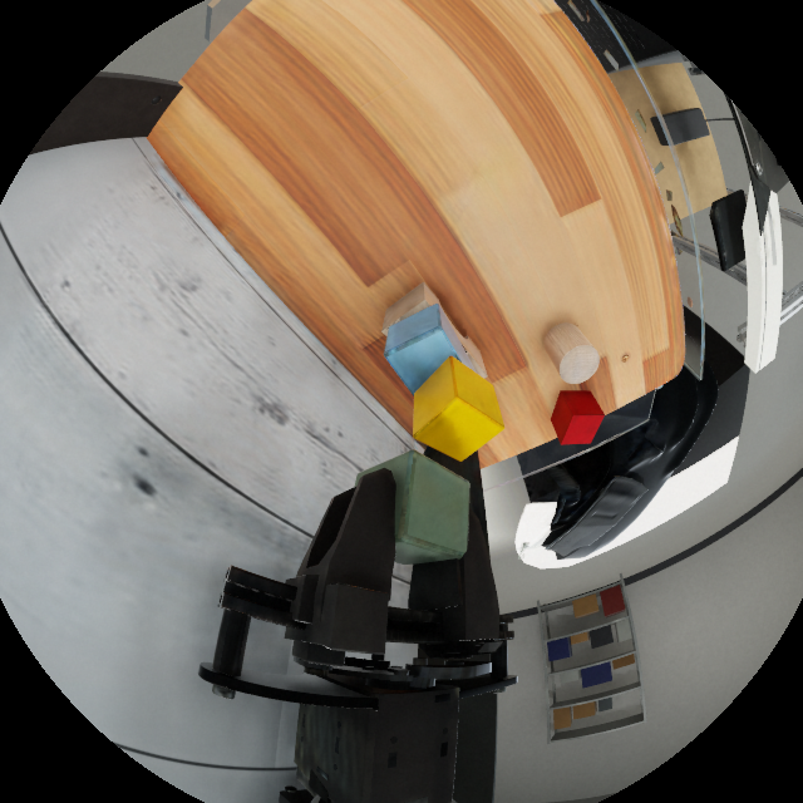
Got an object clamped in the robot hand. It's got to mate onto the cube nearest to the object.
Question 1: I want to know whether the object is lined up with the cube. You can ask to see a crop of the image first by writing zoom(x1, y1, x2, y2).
zoom(270, 350, 540, 620)
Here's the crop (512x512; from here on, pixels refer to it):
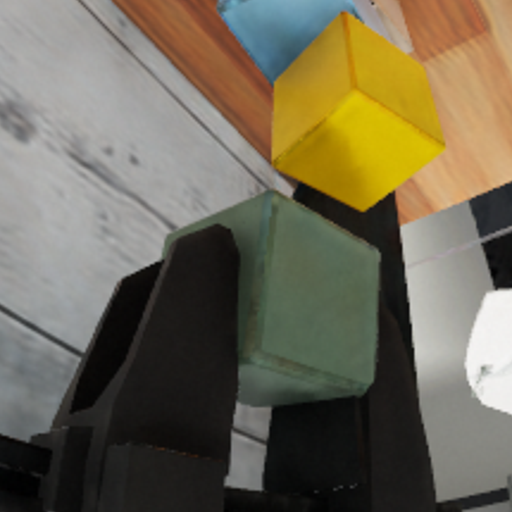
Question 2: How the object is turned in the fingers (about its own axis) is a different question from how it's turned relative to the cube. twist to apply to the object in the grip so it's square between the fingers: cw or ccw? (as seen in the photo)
ccw
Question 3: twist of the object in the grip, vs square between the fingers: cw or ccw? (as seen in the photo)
cw
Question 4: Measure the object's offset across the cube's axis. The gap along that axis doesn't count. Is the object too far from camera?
No
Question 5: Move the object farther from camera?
Yes
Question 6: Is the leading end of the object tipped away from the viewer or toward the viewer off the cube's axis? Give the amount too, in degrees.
9.0° toward
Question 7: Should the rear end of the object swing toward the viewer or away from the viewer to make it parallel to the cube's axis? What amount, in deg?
9.0° toward
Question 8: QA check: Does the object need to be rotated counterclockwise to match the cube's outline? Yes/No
Yes
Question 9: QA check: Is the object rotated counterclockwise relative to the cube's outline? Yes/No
No
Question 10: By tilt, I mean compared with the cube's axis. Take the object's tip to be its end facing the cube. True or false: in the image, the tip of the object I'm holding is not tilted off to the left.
True
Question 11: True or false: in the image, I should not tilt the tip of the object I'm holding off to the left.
False
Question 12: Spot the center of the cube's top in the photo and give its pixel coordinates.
(359, 159)
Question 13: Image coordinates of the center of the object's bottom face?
(271, 240)
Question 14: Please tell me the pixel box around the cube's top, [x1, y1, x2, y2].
[268, 88, 450, 215]
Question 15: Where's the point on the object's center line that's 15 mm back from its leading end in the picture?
(262, 315)
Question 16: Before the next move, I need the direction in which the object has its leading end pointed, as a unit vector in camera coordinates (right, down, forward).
[0.12, -0.76, 0.64]
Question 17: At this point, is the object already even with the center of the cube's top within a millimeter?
no
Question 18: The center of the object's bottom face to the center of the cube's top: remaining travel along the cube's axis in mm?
22.3 mm
